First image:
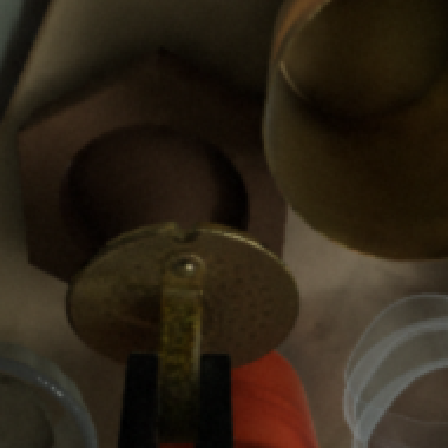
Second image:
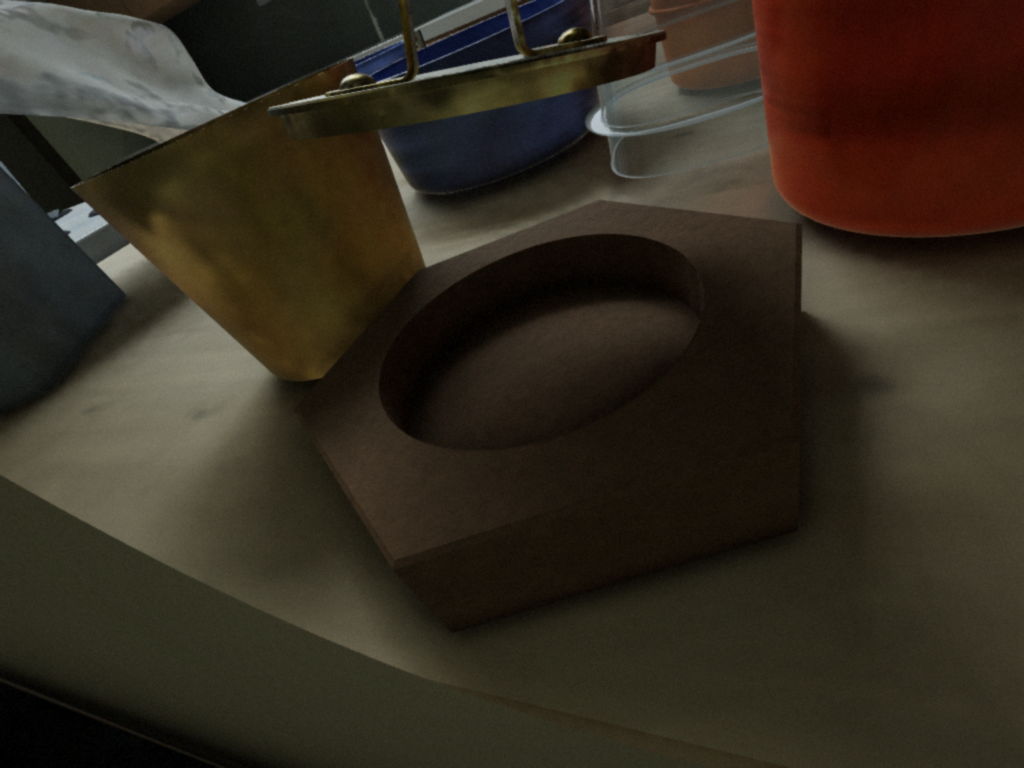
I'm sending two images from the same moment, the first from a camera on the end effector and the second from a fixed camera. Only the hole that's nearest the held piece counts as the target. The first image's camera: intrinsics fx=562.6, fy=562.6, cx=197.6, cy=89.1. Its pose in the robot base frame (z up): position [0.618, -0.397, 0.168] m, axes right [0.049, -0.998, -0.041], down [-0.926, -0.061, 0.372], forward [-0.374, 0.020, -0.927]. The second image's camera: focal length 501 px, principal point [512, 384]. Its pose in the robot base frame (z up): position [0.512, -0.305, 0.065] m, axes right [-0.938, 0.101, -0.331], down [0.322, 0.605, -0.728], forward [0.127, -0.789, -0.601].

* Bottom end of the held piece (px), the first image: [183, 298]
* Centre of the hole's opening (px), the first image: [153, 209]
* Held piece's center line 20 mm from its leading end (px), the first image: [185, 372]
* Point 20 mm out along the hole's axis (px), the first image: [145, 250]
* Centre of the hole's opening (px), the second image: [531, 320]
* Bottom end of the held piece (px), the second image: [473, 98]
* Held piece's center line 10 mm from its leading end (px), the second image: [459, 20]
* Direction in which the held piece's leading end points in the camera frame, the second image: [0.16, 0.83, 0.54]
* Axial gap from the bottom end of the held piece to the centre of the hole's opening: 34.3 mm
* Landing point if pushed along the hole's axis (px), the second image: [539, 284]
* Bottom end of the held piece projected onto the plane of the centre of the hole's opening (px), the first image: [190, 221]
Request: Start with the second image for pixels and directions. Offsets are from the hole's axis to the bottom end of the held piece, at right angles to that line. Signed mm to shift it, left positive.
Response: 3.7 mm
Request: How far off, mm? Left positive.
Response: -3.7 mm
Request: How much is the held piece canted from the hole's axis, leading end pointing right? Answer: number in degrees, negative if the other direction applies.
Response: -11
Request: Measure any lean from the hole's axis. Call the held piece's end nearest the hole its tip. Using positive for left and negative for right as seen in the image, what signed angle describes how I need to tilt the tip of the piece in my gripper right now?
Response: -11°
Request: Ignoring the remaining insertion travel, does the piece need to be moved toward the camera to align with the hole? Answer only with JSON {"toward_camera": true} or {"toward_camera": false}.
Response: {"toward_camera": true}
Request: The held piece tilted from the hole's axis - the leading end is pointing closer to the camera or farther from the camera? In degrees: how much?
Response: 5° closer
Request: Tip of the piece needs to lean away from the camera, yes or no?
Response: Yes
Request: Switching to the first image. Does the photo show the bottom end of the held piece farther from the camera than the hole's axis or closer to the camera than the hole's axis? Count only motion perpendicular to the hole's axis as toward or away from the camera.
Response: Farther
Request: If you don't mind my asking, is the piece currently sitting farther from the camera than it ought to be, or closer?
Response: farther
